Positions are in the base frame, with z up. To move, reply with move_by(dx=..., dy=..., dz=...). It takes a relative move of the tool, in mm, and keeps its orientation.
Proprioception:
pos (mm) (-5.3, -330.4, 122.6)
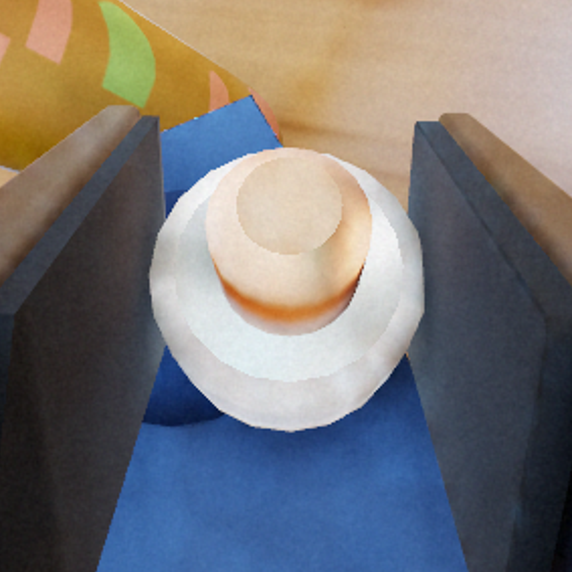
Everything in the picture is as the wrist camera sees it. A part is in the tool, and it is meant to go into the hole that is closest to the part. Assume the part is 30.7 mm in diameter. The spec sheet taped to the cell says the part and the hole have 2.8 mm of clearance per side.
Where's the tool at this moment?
(-5.3, -330.4, 122.6)
